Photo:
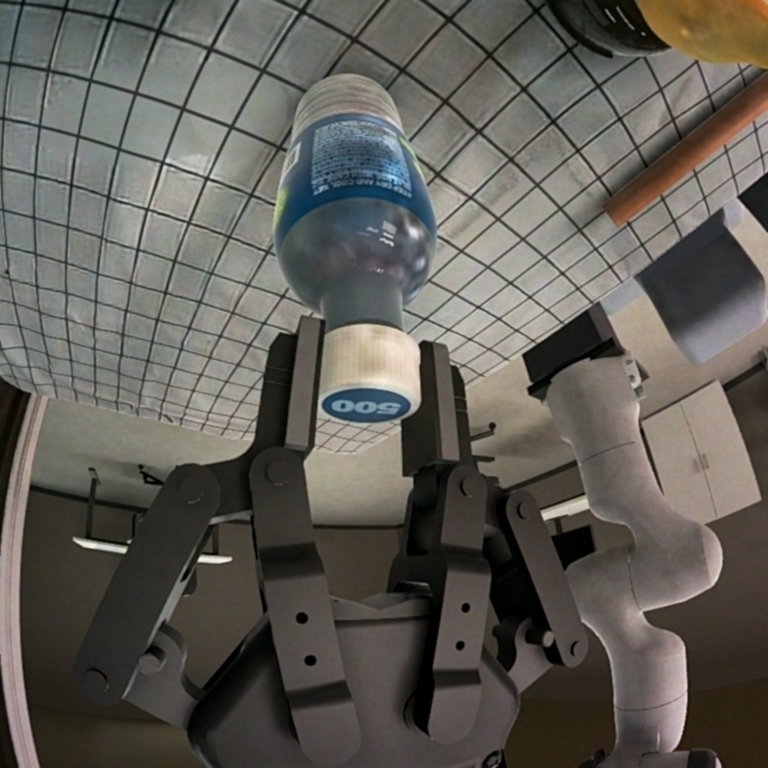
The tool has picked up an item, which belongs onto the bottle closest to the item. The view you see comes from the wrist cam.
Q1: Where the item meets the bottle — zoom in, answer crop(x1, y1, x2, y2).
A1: crop(280, 280, 440, 440)
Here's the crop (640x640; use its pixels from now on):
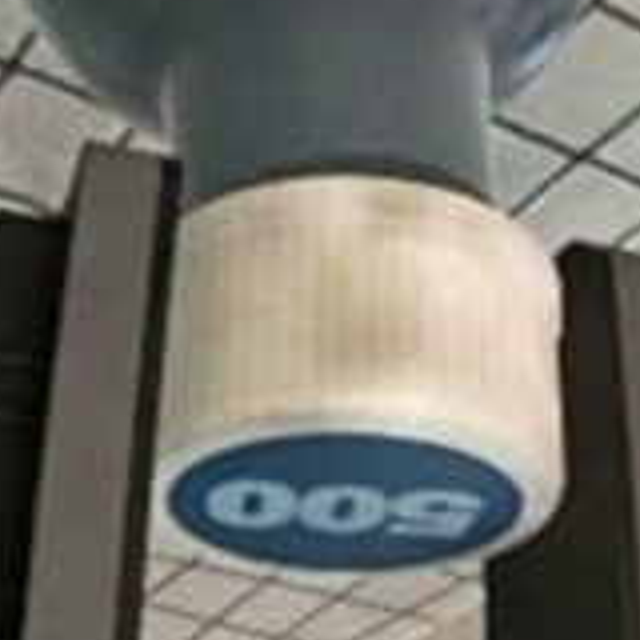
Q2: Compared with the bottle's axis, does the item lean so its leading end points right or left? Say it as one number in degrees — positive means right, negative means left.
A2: 5
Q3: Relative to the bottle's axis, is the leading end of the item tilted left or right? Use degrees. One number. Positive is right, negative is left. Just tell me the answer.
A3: 5
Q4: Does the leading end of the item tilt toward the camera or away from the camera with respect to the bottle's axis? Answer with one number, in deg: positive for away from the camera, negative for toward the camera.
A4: -3
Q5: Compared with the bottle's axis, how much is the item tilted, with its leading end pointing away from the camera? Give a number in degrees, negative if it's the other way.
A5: -3
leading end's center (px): (347, 296)
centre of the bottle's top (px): (339, 259)
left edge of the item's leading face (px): (139, 300)
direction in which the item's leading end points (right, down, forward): [-0.01, -0.90, 0.44]
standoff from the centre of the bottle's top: 3.2 mm
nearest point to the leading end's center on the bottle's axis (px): (343, 295)
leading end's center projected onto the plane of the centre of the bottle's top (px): (343, 261)
